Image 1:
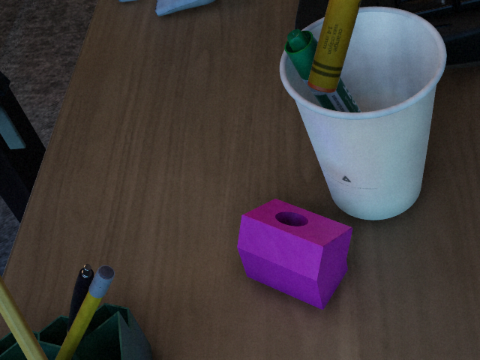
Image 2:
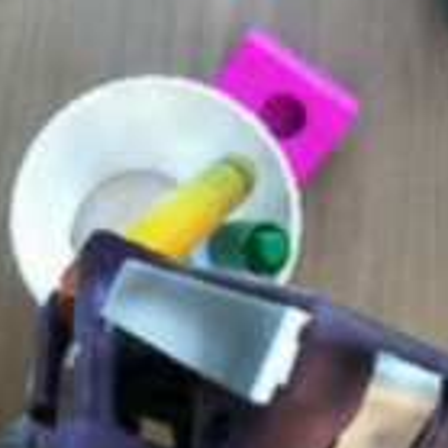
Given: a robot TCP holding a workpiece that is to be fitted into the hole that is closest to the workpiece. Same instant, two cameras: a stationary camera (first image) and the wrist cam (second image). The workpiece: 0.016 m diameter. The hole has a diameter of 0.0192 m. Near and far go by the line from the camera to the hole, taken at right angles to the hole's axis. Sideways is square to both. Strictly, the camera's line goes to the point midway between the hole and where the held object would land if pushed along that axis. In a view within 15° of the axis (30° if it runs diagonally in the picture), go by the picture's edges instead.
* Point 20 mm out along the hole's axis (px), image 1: x=297, y=186
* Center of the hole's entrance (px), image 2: x=282, y=116

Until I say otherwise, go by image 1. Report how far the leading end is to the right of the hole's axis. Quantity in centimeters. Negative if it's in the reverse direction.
0.4

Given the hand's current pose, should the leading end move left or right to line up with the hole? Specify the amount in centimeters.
0.4 cm left
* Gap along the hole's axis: 7.9 cm
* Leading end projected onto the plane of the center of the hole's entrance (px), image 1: x=298, y=220
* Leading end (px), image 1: x=321, y=87
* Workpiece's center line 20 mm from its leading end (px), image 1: x=331, y=52
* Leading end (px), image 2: x=233, y=176
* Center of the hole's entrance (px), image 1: x=291, y=218
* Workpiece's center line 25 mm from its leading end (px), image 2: x=208, y=197

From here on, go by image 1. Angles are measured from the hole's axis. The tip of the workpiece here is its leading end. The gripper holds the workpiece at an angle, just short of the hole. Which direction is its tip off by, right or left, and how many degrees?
Left, 5 degrees

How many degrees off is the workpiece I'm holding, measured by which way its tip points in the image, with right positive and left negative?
-5°
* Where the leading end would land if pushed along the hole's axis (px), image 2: x=273, y=113

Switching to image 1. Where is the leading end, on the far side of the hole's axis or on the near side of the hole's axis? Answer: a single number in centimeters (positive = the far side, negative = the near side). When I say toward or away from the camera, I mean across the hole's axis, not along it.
-0.1

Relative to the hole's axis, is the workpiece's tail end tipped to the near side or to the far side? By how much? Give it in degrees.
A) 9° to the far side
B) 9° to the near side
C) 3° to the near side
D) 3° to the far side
C

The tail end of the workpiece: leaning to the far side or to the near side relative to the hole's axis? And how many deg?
3° to the near side
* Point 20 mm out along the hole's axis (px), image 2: x=274, y=130
